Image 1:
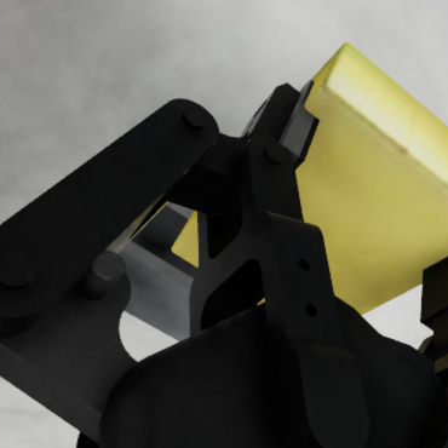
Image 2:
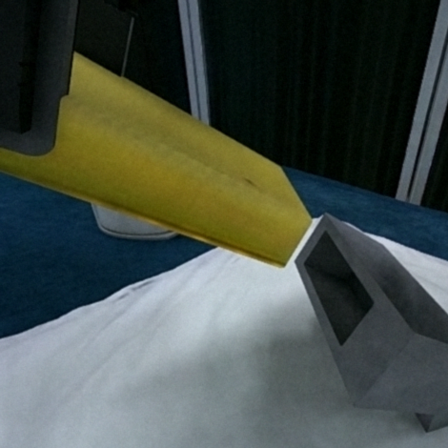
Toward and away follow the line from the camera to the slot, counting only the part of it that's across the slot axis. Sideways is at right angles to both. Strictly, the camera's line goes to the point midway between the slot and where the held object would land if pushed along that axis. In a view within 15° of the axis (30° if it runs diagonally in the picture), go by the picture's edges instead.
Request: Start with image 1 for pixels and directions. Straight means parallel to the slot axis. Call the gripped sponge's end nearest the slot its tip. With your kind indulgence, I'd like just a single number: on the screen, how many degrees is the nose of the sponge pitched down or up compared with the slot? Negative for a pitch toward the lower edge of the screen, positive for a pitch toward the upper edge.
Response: -2°
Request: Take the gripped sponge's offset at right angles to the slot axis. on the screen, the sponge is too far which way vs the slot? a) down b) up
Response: a
